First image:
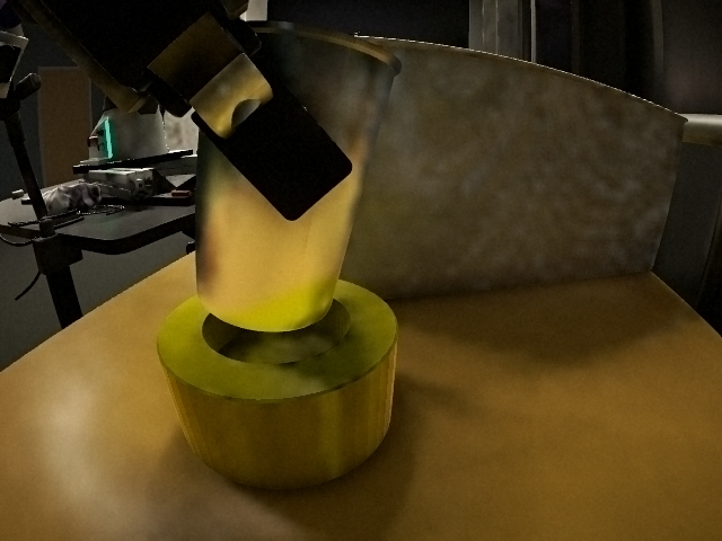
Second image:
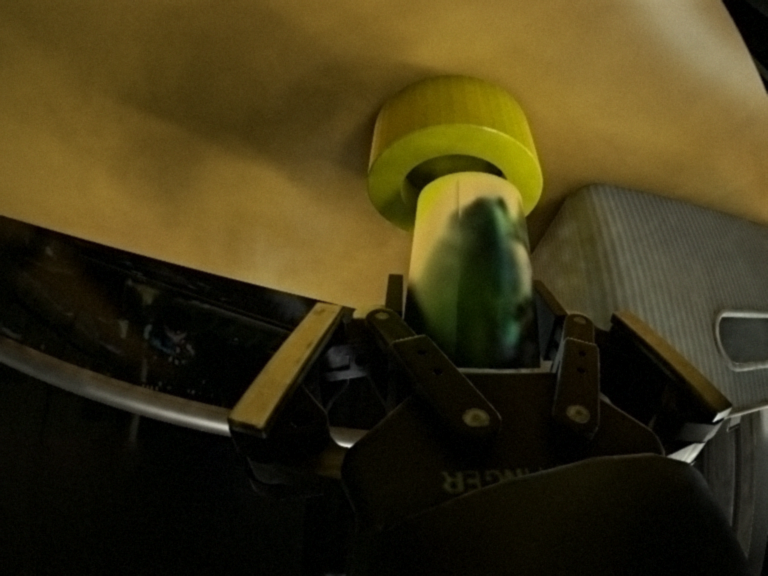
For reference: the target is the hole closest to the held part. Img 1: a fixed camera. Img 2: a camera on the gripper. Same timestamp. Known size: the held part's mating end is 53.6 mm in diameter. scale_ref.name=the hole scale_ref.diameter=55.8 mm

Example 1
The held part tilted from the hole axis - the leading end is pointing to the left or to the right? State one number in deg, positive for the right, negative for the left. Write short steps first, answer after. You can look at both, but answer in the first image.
Leading end at (263,301)
50 mm back along its center line: (280,169)
If it were straight, that would be at (254,168)
The difference has a component of 25.9 px to the right
At about 2.91 px/mm, that's 25.9 / 2.91 = 8.9 mm
Its rear end leans asin(8.9 / 50) = 10° that way, so its leading end points to the left
Answer: -10

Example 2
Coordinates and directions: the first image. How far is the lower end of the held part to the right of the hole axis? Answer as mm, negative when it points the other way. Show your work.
Leading end at (263,301), hole at (275,319)
Gap along the axis ≈ 4.7 mm
Pushed straight in, it lands at (264,312)
Its miss has a component of 10.1 px to the left
Scale that way ≈ 2.61 px/mm
Offset = 10.1 / 2.61 = 3.9 mm
Answer: -3.9

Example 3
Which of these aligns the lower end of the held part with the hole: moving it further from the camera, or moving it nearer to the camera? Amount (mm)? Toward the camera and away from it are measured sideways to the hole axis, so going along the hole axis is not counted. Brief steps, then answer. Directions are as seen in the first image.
The first image: leading end at (263,301), hole at (275,319)
The second image: leading end at (469,196), hole at (455,193)
Let g be the gap along the axis, d the offset away from the first image's camera, and s the offset to the right in the first image
s ≈ -3.9 mm
In the first image it looks 7.4 mm out along the axis: 0.87 g + 0.49 d + 0.01 s = 7.4
In the second image it looks 7.2 mm across the axis (right is positive): 0.99 d - 0.12 s = 7.2
Solving: g = 4.7 mm, d = 6.8 mm
Answer: nearer, 6.8 mm

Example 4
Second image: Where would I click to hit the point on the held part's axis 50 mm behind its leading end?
(470,294)

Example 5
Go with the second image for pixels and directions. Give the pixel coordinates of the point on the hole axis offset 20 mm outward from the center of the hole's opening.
(456,225)

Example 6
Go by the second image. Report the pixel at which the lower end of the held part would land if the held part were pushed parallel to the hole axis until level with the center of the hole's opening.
(469,189)

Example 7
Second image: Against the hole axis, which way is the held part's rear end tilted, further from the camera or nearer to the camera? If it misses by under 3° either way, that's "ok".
further
